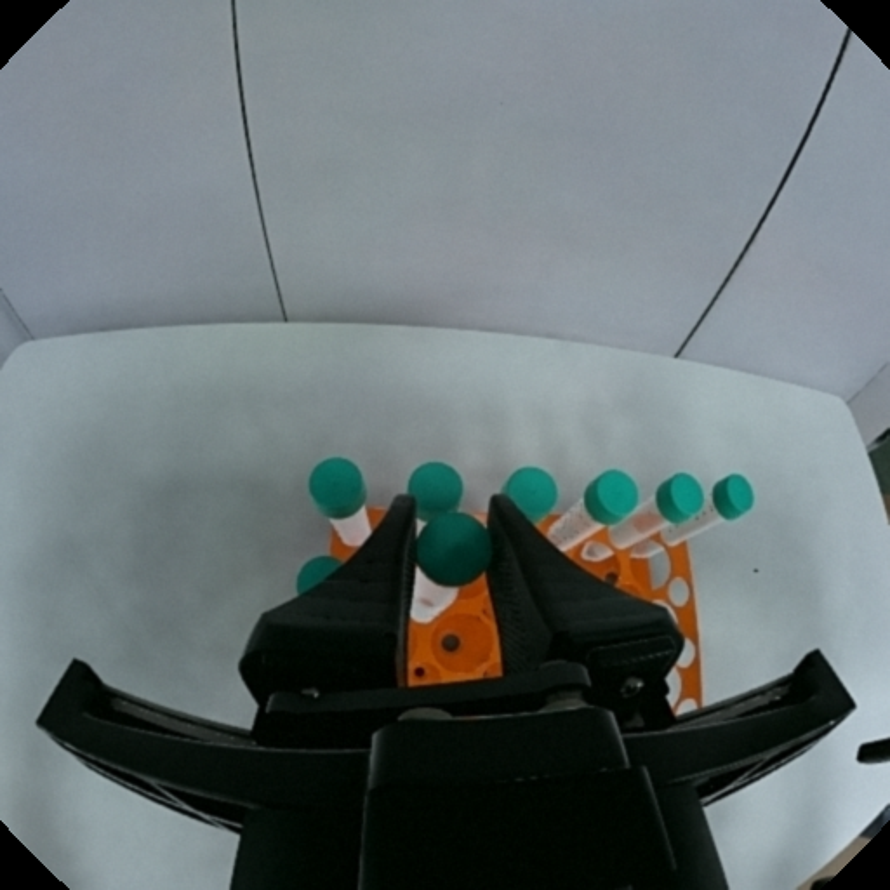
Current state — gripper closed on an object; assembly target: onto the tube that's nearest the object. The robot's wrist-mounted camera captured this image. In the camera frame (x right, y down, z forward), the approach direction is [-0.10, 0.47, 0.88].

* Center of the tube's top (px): (433,585)
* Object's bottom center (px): (452,551)
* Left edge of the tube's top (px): (408,584)
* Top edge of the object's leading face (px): (452,514)
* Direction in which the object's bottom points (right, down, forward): [-0.03, 0.31, 0.95]
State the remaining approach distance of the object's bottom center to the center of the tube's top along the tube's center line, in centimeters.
Can't tell exactly when looking along the axis: roughly 0.9 to 2.3 cm. A side view would help.
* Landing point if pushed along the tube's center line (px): (445,565)
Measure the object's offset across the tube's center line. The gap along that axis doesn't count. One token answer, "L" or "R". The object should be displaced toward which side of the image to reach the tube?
L
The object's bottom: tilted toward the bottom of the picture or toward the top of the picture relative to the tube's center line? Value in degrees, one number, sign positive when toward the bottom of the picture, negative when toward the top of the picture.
-10
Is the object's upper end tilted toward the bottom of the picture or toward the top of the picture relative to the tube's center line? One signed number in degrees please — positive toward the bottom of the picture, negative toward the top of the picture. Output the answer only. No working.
10
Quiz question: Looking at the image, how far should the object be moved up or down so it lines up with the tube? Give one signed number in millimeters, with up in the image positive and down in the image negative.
-7 mm
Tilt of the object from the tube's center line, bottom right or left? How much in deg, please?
Right, 4 degrees
